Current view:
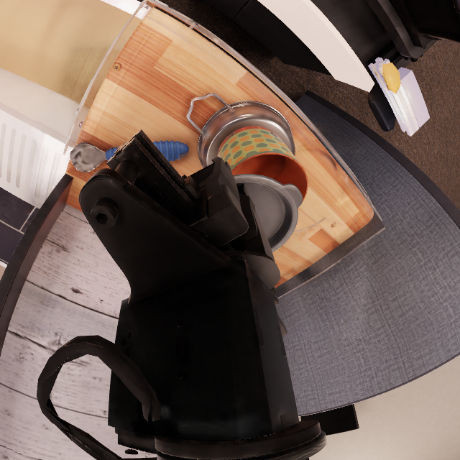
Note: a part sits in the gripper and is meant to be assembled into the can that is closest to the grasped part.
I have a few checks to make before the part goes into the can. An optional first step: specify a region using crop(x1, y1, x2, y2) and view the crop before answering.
crop(90, 60, 360, 330)
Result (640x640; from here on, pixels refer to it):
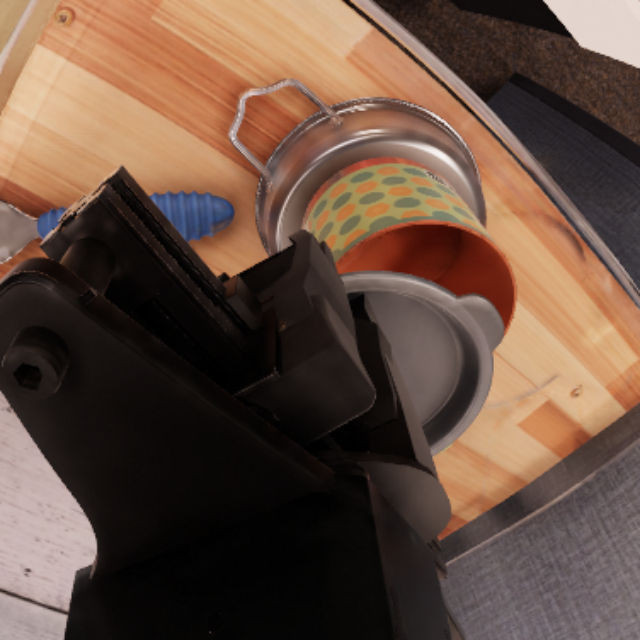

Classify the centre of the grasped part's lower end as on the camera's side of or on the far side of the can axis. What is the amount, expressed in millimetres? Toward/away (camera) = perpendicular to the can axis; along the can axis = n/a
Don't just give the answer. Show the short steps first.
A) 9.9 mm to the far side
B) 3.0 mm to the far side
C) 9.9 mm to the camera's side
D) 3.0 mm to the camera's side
Leading end at (358, 376), can at (418, 315)
Gap along the axis ≈ 30.0 mm
Pushed straight in, it lands at (344, 308)
Its miss has a component of 27.0 px towards the camera
Scale that way ≈ 2.73 px/mm
Offset = 27.0 / 2.73 = 9.9 mm
Final answer: C
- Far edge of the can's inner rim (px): (434, 385)
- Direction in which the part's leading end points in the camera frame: [-0.10, -0.68, 0.72]
